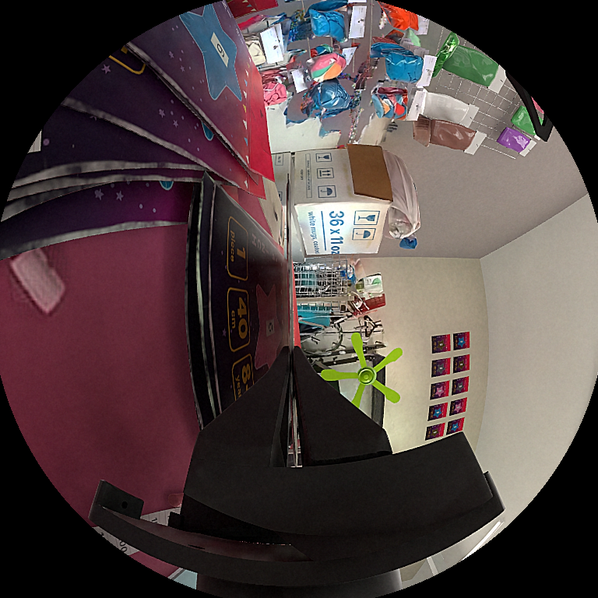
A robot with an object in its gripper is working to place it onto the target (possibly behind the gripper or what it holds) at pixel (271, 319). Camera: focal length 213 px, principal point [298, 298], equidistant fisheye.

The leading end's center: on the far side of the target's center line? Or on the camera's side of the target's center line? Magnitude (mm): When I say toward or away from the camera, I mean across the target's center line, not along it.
Hard to tell from this view: probably between 22.0 mm to the camera's side and 5.0 mm to the camera's side. I'd look again from closer, or from another side.

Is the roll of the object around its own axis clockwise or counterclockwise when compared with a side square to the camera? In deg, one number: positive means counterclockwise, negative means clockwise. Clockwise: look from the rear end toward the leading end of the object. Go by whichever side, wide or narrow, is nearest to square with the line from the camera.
3

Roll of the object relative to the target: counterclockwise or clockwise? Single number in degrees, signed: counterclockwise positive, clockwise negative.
0

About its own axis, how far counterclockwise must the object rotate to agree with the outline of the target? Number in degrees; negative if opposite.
0

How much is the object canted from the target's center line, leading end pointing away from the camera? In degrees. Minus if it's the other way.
-8

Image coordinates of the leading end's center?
[290, 319]

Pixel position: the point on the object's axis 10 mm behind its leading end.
[301, 319]

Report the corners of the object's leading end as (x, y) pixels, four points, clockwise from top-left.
[285, 173], [290, 256], [293, 372], [293, 469]

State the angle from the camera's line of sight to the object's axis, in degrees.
89

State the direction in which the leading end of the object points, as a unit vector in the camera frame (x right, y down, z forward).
[-1.00, 0.02, -0.03]

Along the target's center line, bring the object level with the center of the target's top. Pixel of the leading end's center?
[268, 319]

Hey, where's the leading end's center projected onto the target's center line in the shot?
[292, 319]
